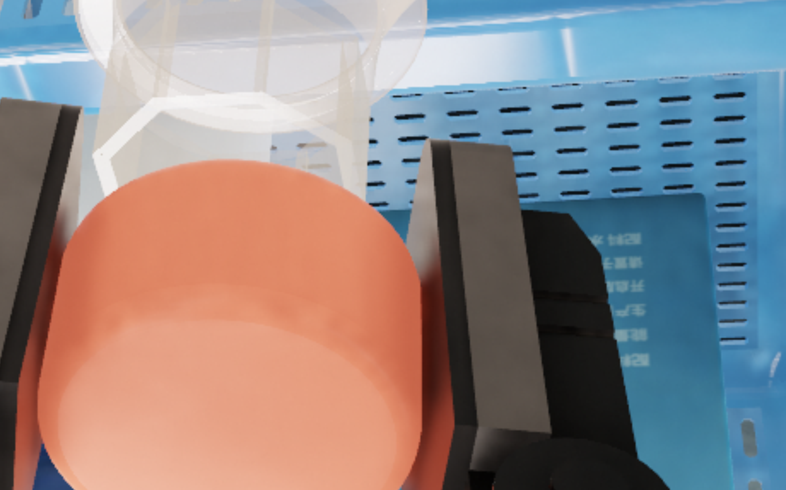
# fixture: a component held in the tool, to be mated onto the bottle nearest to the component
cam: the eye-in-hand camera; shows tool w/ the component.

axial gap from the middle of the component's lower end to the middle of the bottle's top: 13.4 mm
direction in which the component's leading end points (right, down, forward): [0.09, -0.65, 0.76]
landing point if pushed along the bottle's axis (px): (251, 162)

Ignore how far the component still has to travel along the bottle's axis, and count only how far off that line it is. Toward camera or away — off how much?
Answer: 3.2 mm toward the camera.

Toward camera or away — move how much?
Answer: 3.2 mm away from the camera.

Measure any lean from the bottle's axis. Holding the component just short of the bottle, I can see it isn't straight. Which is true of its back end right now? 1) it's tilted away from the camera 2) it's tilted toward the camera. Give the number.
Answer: 2

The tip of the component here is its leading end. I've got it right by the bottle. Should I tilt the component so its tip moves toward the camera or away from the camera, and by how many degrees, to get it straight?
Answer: Tip toward the camera, 7°
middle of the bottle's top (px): (229, 185)
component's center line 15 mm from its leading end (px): (227, 422)
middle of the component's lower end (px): (240, 284)
